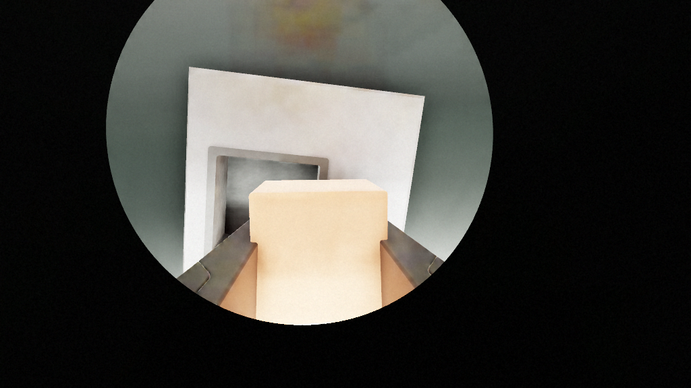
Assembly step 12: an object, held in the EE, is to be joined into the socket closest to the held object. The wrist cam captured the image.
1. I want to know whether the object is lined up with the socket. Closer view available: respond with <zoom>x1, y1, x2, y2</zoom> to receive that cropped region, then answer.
<zoom>170, 20, 510, 360</zoom>
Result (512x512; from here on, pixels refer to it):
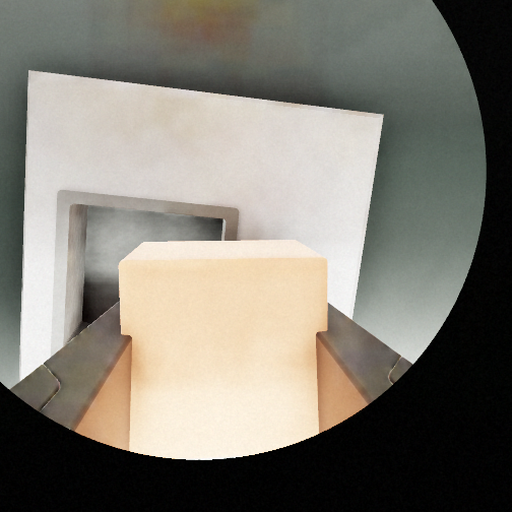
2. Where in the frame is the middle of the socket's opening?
(143, 285)
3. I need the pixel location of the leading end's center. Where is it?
(221, 316)
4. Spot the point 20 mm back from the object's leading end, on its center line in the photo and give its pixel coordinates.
(224, 338)
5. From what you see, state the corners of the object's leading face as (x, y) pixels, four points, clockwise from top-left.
(141, 241), (298, 239), (298, 387), (146, 393)
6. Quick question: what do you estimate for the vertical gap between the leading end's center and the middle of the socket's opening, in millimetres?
8.4 mm
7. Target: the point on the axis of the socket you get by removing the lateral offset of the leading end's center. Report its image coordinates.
(139, 295)
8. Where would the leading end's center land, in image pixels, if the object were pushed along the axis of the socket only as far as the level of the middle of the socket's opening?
(221, 305)
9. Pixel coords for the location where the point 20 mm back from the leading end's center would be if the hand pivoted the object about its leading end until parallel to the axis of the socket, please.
(223, 348)
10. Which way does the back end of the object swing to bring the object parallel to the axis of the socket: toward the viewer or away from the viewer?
away
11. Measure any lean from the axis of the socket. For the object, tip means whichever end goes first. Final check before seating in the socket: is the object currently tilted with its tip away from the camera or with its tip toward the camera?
It is tilted with its tip 5.6° away from the camera.
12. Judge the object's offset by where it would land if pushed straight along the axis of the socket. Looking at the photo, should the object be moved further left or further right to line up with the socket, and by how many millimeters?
Further left, 19.0 mm
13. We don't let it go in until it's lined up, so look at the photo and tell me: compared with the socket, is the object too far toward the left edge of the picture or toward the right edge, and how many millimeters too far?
Toward the right edge, 19.0 mm
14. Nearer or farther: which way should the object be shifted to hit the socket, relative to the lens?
Nearer
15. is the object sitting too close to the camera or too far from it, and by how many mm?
too far from the camera, 1.8 mm
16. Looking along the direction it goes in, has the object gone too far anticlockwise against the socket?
Yes
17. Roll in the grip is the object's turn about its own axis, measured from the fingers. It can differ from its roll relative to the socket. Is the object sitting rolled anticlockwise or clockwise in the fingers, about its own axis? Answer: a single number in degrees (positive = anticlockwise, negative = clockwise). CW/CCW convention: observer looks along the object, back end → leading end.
0.6
